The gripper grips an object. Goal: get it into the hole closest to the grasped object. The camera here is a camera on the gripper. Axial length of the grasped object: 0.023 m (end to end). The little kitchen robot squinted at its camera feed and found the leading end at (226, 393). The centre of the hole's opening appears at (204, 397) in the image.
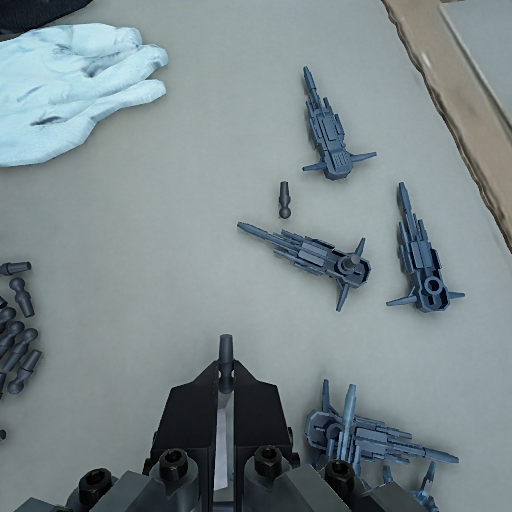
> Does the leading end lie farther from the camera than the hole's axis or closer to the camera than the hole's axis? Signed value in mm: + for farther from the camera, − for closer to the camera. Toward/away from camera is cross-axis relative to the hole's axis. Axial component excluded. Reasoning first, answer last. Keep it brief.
Leading end at (226, 393), hole at (204, 397)
Gap along the axis ≈ 2.4 mm
Pushed straight in, it lands at (226, 399)
Its miss has a component of 3.3 px closer to the camera
Scale that way ≈ 1.39 px/mm
Offset = 3.3 / 1.39 = 2.4 mm
So: -2.4
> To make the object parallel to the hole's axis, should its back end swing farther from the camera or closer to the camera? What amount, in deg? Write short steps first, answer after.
If it were straight, the object would be seen about 60° from end-on
It's seen about 62° from end-on
Its back end leans 62 - 60 = 2° farther from the camera, so its leading end points closer to the camera
So: 2° closer
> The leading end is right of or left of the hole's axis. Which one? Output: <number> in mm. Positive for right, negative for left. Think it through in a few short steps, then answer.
Leading end at (226, 393), hole at (204, 397)
Gap along the axis ≈ 2.4 mm
Pushed straight in, it lands at (226, 399)
Its miss has a component of 21.6 px right
Scale that way ≈ 2.58 px/mm
Offset = 21.6 / 2.58 = 8.4 mm
So: 8.4
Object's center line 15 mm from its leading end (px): (226, 356)
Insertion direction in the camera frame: [0.01, 0.99, 0.14]
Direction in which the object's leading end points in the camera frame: [-0.01, 0.99, 0.11]
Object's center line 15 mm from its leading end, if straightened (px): (225, 356)
